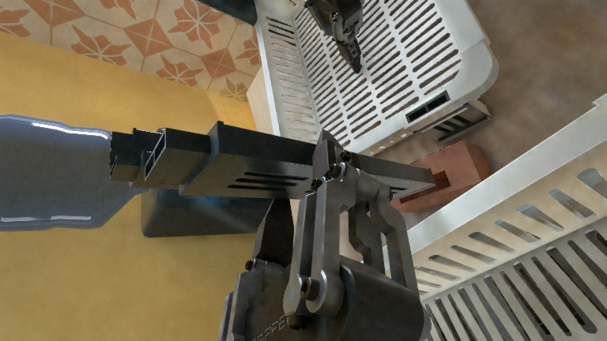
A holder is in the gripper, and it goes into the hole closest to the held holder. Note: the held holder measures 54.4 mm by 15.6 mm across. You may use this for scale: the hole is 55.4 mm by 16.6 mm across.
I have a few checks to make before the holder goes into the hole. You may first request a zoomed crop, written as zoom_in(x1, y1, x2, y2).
zoom_in(250, 80, 490, 320)
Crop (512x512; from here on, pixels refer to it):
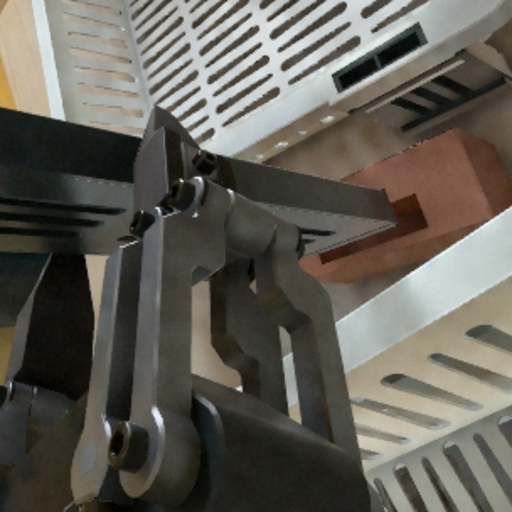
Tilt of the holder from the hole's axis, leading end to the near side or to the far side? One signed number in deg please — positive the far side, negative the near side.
0.9
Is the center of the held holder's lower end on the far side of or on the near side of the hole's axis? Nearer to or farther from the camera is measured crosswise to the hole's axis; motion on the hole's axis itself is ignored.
near side
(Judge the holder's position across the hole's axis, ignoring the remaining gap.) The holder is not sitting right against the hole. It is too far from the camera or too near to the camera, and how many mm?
Too near to the camera, by 2.9 mm.
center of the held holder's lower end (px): (353, 230)
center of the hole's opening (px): (366, 231)
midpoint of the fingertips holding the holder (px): (110, 172)
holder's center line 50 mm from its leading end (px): (292, 223)
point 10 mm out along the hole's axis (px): (355, 229)
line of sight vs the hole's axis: 27.7 degrees
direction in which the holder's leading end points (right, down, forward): [0.77, 0.10, 0.63]
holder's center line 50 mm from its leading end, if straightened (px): (290, 222)
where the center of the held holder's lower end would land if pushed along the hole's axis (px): (371, 233)
